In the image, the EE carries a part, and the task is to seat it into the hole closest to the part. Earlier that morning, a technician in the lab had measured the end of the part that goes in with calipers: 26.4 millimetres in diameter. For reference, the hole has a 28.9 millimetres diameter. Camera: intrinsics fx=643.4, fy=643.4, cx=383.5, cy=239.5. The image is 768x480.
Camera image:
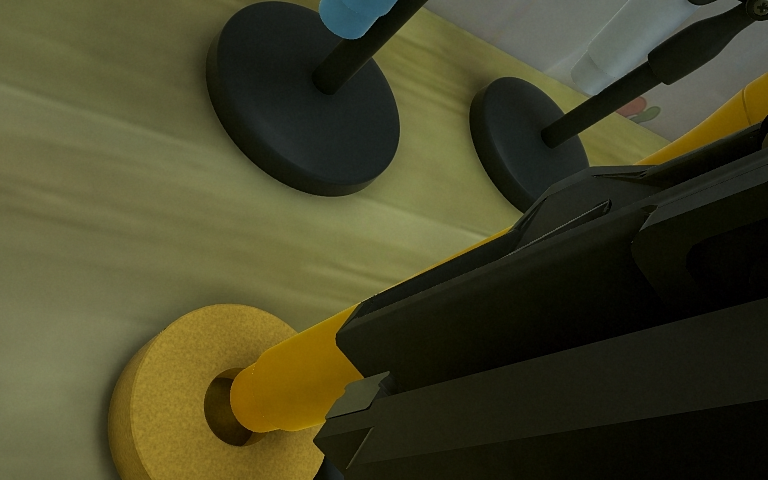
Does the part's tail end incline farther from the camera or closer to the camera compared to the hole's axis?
Farther
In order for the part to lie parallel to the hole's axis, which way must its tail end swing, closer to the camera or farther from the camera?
Closer
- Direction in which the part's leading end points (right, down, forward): [-0.69, 0.38, 0.62]
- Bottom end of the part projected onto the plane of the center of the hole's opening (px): (251, 401)
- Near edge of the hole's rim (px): (206, 421)
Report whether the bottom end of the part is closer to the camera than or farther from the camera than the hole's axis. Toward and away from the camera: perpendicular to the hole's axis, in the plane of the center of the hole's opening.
Farther
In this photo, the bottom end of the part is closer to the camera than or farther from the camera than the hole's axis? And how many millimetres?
4.6 mm farther
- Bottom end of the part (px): (257, 399)
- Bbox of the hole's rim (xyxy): [204, 367, 275, 446]
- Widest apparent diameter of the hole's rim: 79 px
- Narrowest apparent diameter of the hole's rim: 72 px
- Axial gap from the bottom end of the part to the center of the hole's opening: 4.8 mm
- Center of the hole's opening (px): (241, 406)
